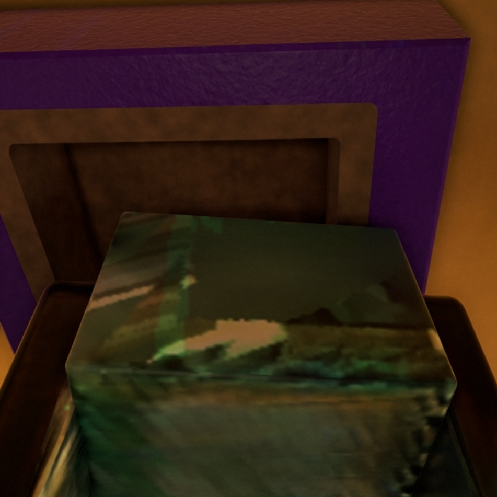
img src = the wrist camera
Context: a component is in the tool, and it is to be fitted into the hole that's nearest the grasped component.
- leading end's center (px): x=252, y=321
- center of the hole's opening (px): x=192, y=275
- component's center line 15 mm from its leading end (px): x=251, y=400
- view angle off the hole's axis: 41.5°
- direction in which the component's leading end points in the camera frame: [-0.01, -0.57, 0.82]
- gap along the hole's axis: 2.9 mm
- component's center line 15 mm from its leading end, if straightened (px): x=249, y=401
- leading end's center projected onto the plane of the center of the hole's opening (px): x=253, y=308
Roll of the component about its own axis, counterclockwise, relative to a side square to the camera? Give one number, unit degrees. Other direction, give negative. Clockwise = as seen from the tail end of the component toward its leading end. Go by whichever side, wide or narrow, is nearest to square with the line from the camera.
-2.9
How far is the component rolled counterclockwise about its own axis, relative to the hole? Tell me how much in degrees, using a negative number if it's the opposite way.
-6.3
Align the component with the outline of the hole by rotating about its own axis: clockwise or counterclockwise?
counterclockwise
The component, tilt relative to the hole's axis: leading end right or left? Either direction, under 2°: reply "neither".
neither
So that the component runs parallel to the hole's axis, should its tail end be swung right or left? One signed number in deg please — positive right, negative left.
-1.1
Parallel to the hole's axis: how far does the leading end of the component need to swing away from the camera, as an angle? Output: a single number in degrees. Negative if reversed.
-1.5
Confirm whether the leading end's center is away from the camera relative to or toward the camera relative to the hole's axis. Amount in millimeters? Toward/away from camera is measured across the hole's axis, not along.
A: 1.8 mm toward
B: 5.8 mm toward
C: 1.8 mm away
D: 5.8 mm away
D
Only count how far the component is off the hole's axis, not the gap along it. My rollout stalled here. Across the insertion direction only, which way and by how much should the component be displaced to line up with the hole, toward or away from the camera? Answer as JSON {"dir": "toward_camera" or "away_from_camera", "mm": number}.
{"dir": "toward_camera", "mm": 5.8}
